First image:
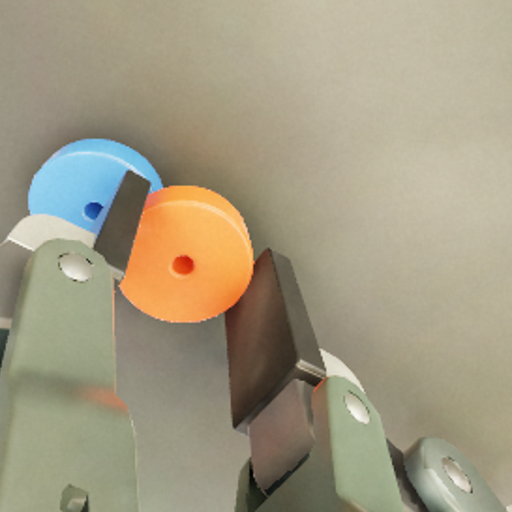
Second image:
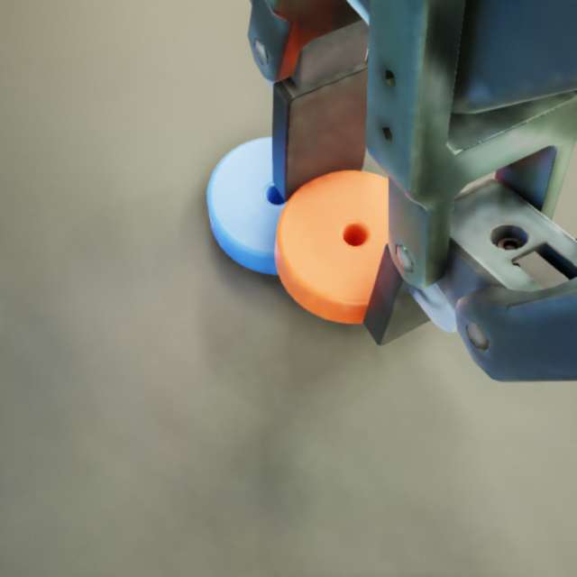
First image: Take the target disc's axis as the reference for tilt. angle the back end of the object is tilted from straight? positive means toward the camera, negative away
+3°
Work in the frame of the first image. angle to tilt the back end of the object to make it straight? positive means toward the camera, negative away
-3°
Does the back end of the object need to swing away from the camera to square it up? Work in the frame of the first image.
Yes
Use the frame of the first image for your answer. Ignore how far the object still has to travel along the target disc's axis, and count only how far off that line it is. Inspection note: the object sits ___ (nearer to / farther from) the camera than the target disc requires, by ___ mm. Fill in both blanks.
Farther from, 1 mm
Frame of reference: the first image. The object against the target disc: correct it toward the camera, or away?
toward the camera
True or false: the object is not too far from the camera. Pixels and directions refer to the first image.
False
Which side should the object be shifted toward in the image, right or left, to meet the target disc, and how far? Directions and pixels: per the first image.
Left, 25 mm
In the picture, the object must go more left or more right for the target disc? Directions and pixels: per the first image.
More left
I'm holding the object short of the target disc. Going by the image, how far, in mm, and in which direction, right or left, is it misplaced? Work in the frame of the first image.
25 mm, right
